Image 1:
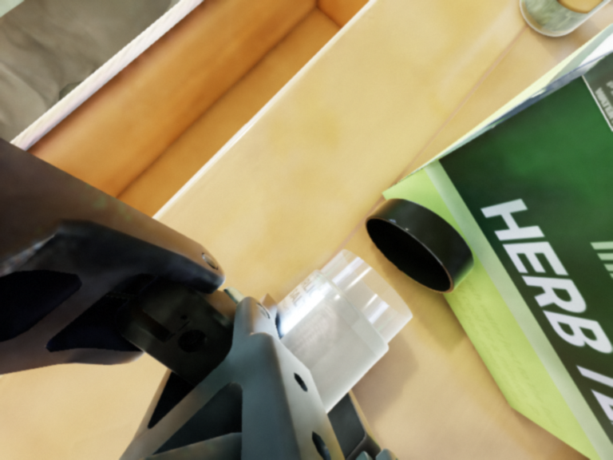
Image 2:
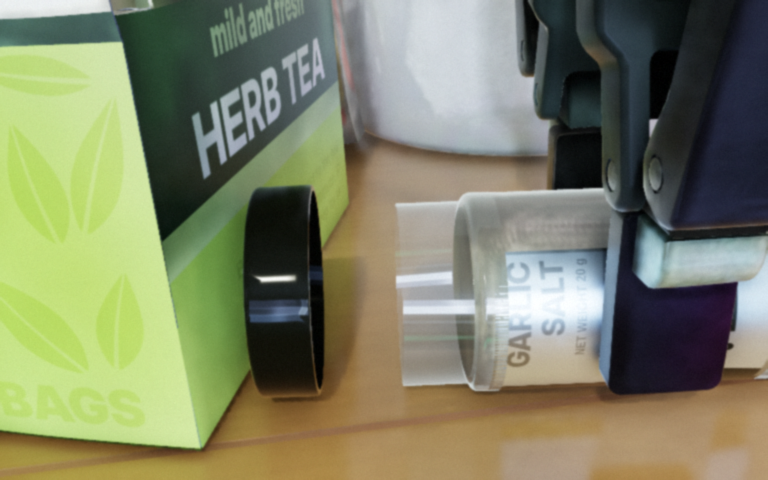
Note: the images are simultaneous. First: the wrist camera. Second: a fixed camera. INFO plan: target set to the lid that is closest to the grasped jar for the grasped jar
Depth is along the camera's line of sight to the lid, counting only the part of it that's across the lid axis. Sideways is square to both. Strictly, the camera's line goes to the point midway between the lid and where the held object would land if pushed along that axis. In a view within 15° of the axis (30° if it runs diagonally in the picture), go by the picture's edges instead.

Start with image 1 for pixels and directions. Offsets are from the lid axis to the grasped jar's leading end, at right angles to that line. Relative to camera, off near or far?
Far
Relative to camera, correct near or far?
Near
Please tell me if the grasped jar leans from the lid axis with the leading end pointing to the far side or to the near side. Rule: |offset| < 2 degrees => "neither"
neither
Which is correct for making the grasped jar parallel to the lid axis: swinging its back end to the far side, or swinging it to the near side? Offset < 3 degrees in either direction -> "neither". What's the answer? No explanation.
neither
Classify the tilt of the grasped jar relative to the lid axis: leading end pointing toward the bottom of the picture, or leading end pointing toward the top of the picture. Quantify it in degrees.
0 degrees
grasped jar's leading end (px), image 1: [373, 282]
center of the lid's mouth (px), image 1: [403, 254]
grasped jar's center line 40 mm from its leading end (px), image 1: [306, 348]
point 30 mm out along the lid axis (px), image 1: [354, 302]
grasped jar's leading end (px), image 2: [399, 293]
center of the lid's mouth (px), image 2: [317, 289]
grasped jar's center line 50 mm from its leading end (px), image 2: [626, 284]
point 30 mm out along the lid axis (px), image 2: [455, 284]
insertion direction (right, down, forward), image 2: [-1.00, 0.04, -0.02]
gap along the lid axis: 17.7 mm
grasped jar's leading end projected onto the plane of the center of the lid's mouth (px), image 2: [317, 297]
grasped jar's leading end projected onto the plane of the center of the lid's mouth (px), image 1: [401, 255]
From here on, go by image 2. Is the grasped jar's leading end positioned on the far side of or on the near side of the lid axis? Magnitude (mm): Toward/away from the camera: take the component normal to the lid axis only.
far side, 1.3 mm
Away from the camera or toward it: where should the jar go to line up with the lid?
Toward it
